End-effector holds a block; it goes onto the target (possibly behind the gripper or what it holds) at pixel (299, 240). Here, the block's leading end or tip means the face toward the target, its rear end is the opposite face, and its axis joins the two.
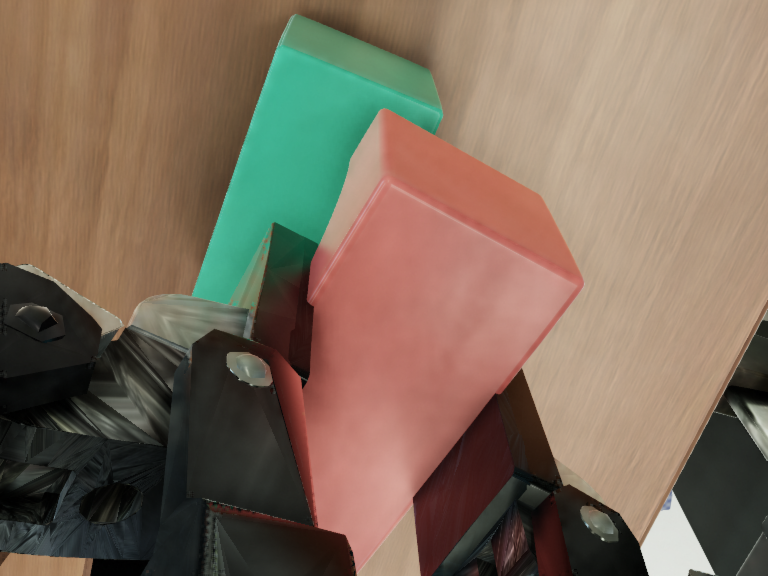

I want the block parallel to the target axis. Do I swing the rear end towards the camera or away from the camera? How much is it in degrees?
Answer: 0°

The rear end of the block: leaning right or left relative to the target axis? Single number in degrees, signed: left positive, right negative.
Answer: 0

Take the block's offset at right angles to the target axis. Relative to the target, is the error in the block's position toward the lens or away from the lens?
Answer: Away from the lens

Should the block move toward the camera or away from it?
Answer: toward

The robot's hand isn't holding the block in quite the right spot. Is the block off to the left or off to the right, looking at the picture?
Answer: It's off to the right.

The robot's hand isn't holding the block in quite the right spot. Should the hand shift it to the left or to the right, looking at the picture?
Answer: It should shift it to the left.

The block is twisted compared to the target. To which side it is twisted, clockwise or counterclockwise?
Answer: Clockwise

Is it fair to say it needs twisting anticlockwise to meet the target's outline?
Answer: Yes
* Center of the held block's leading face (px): x=367, y=301
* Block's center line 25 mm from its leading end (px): x=367, y=392
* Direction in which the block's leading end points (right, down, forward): [-0.02, -0.48, 0.87]
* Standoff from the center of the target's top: 9.9 mm
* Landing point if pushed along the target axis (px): x=366, y=273
